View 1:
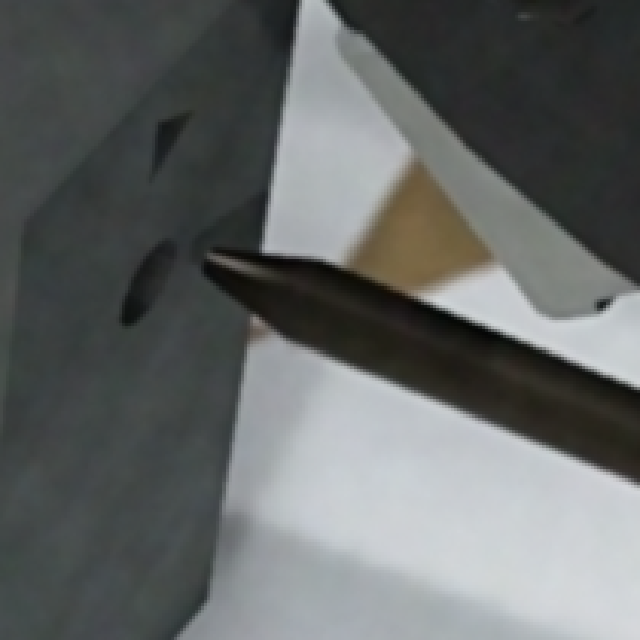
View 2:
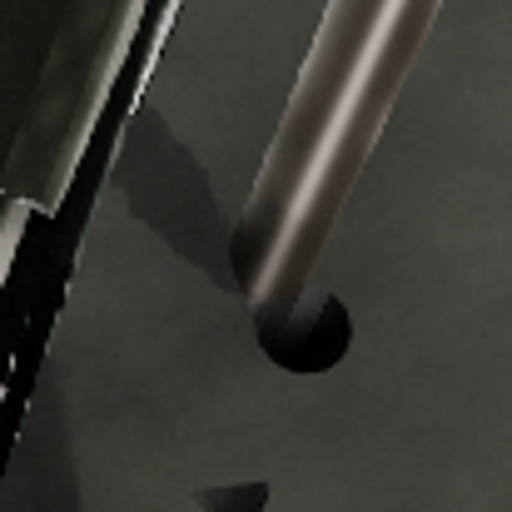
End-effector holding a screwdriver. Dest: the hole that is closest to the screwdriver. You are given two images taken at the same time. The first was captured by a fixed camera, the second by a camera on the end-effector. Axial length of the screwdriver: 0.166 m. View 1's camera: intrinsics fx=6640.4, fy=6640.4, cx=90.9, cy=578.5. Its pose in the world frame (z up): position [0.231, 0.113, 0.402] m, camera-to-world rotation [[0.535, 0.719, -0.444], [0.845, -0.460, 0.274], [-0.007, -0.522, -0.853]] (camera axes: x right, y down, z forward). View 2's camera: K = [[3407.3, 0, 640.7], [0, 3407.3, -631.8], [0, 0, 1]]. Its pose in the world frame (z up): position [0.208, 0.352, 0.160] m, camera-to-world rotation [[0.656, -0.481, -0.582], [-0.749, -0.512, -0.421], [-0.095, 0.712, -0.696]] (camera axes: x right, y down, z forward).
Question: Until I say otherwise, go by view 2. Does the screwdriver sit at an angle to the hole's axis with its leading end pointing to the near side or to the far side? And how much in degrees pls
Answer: 8° to the far side
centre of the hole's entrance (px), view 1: (148, 282)
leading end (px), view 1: (210, 262)
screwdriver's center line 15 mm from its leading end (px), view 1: (412, 344)
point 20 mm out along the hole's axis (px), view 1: (413, 427)
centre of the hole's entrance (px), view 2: (303, 327)
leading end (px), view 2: (256, 290)
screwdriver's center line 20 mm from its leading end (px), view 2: (306, 178)
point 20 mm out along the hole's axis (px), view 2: (376, 182)
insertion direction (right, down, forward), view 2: [-0.30, 0.65, 0.70]
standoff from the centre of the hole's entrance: 2.2 mm
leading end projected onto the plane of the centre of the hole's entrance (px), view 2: (249, 305)
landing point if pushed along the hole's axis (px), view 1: (181, 246)
